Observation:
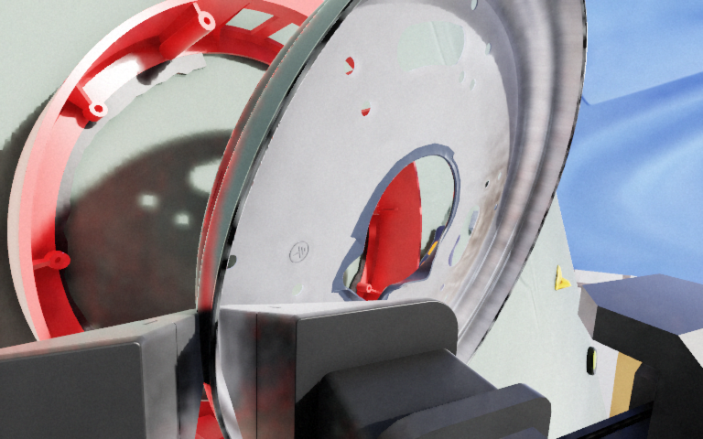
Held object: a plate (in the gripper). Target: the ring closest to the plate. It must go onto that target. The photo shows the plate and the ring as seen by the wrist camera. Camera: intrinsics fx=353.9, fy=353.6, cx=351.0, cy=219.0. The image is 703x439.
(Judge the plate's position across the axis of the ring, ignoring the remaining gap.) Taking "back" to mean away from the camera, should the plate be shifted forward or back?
forward
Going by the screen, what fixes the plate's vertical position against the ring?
Bring it higher
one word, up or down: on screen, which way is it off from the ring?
down
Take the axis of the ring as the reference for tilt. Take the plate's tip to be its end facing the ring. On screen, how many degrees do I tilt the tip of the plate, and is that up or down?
21°, down
